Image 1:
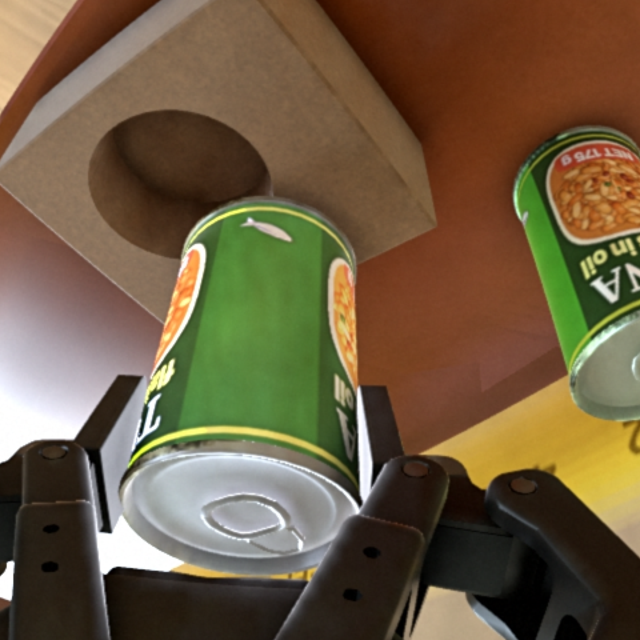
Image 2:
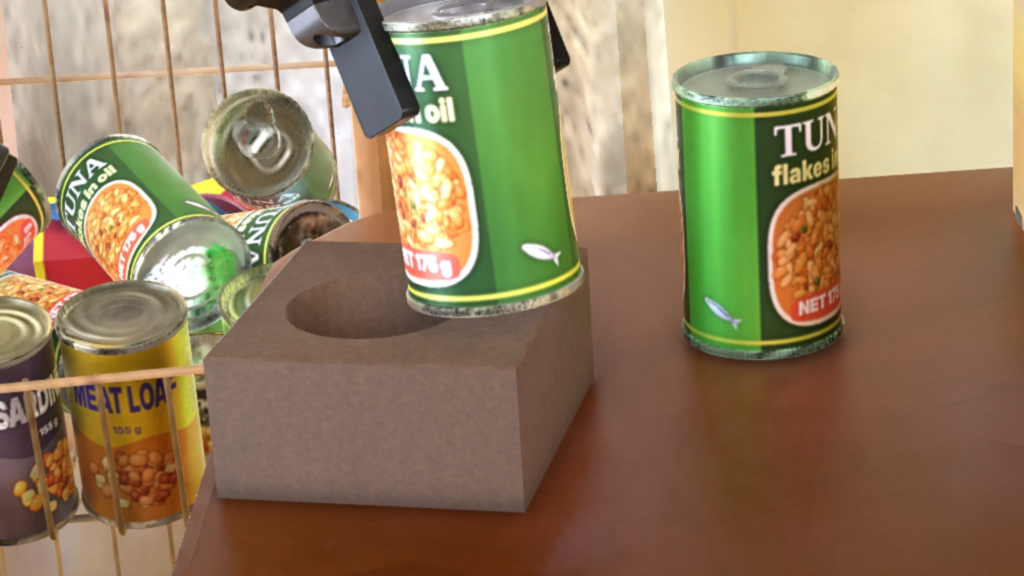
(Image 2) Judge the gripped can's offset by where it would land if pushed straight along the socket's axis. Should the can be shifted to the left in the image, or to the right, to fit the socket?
It should be shifted to the left.
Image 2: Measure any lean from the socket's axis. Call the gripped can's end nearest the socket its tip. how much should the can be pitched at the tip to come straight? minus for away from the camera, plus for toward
-4°
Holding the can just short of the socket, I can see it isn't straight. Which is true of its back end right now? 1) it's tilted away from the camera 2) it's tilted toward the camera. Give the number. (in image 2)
1
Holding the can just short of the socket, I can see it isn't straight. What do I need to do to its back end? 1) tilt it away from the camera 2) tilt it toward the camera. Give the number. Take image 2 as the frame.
2
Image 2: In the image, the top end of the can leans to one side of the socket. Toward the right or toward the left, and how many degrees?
Toward the left, 4°
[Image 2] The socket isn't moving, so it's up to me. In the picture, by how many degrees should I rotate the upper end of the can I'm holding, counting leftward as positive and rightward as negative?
-4°
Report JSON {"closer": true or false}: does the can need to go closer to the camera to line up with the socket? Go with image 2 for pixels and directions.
{"closer": false}
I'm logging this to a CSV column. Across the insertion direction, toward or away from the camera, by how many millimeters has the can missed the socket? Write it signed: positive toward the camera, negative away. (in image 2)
5.2
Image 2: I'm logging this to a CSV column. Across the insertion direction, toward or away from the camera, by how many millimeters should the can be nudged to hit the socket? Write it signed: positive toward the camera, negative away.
-5.2
